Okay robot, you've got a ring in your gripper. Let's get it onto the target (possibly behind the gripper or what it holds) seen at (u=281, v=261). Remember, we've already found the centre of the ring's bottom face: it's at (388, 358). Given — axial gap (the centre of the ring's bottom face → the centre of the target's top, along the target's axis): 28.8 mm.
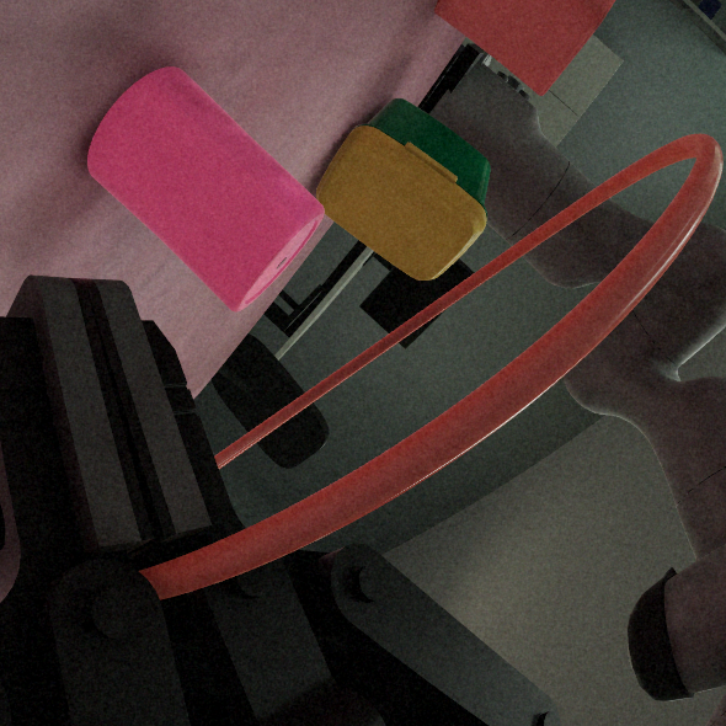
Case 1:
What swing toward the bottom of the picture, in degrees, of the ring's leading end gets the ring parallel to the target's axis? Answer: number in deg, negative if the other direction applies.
+13
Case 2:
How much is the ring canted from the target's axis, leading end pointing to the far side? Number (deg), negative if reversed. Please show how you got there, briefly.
If it were straight, the ring would be seen about 97° from end-on
It's seen about 95° from end-on
Its back end leans 97 - 95 = 2° to the near side, so its leading end points to the far side
=> +2
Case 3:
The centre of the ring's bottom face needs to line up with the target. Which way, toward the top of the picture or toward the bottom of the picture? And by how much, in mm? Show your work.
Leading end at (388, 358), target at (281, 261)
Gap along the axis ≈ 28.8 mm
Pushed straight on, it lands at (281, 261)
Its miss has a component of 0.5 px toward the top of the picture
Scale that way ≈ 5.01 px/mm
Offset = 0.5 / 5.01 = 0.1 mm
=> 0.1 mm down
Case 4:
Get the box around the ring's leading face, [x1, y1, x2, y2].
[66, 131, 709, 586]
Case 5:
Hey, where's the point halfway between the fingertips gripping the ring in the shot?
(63, 353)
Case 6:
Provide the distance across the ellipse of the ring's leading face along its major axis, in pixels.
787
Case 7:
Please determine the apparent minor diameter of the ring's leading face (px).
99
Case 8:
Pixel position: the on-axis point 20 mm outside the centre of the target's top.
(356, 329)
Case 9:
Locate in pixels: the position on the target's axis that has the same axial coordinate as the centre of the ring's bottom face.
(388, 359)
